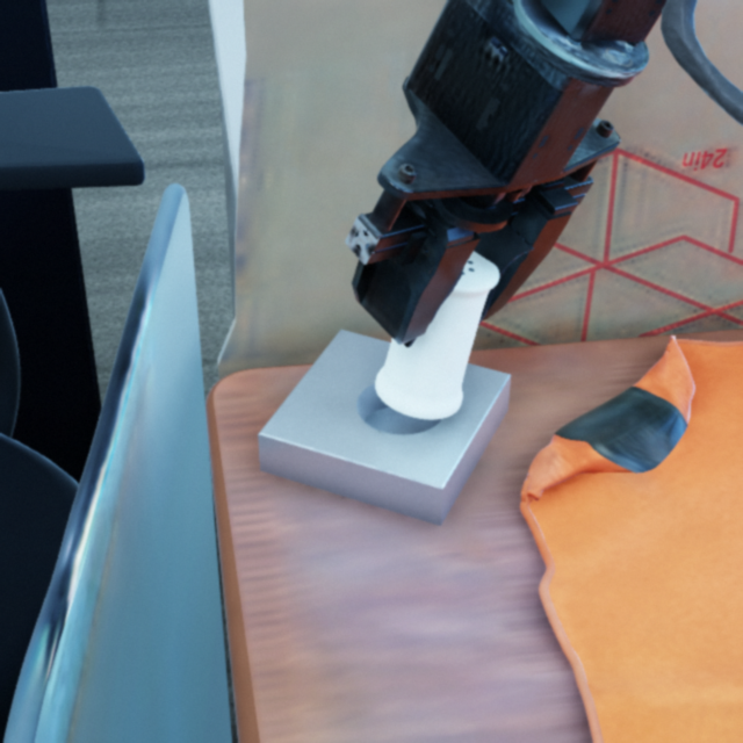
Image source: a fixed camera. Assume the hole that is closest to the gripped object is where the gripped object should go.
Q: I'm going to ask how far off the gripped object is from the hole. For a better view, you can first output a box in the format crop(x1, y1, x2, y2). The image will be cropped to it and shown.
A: crop(300, 240, 530, 470)
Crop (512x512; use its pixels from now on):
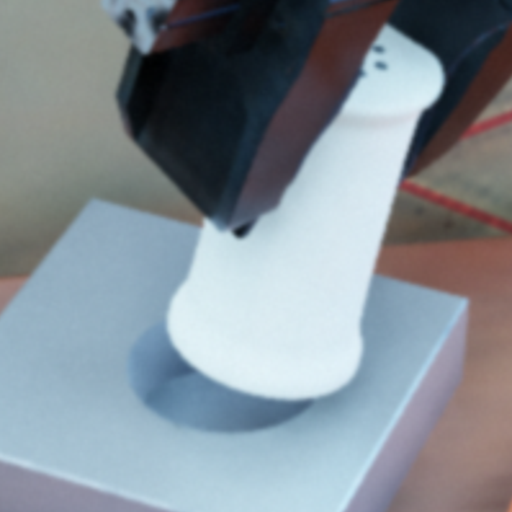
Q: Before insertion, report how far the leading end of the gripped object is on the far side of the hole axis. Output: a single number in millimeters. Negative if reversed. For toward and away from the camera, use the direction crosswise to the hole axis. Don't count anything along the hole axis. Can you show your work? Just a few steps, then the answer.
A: Leading end at [262, 343], hole at [226, 368]
Gap along the axis ≈ 7.7 mm
Pushed straight in, it lands at [260, 384]
Its miss has a component of 15.2 px to the near side
Scale that way ≈ 4.27 px/mm
Offset = 15.2 / 4.27 = 3.6 mm
=> -3.6
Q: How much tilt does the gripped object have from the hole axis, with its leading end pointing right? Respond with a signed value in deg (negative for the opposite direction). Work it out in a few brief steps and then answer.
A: Leading end at [262, 343]
30 mm back along its center line: [308, 169]
If it were straight, that would be at [267, 175]
The difference has a component of 40.9 px right
At about 7.11 px/mm, that's 40.9 / 7.11 = 5.8 mm
Its rear end leans asin(5.8 / 30) = 11° that way, so its leading end points left
=> -11
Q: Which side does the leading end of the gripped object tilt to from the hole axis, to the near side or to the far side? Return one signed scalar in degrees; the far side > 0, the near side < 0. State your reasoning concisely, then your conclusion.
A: If it were straight, the gripped object would be seen about 52° from end-on
It's seen about 58° from end-on
Its rear end leans 58 - 52 = 6° to the far side, so its leading end points to the near side
=> -6
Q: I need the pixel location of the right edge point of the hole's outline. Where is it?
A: [326, 371]
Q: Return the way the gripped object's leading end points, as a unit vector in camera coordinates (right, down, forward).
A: [-0.20, 0.82, 0.53]
